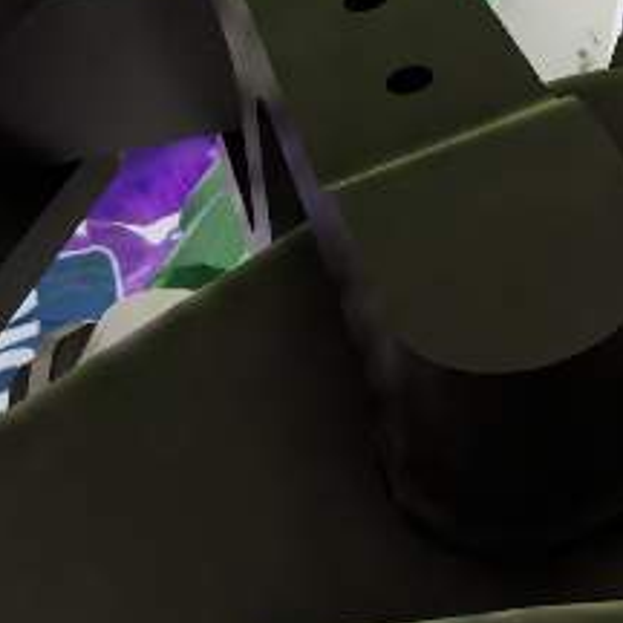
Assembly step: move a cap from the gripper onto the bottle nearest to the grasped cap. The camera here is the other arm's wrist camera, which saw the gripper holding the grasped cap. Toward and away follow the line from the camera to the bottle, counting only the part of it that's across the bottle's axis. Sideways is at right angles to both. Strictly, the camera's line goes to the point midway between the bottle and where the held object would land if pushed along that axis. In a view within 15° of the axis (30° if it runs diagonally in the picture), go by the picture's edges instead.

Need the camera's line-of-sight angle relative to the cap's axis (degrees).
59°
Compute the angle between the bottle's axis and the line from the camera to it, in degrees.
48°
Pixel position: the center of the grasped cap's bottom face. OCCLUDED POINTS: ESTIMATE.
(179, 334)
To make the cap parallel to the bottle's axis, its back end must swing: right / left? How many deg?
left, 10°
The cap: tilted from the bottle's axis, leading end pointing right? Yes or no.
no
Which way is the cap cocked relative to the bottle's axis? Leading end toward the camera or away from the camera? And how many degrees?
toward, 9°
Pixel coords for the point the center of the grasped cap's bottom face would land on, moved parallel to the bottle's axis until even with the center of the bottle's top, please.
(194, 313)
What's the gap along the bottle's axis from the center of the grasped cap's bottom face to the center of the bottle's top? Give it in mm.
7.9 mm
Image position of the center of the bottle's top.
(204, 314)
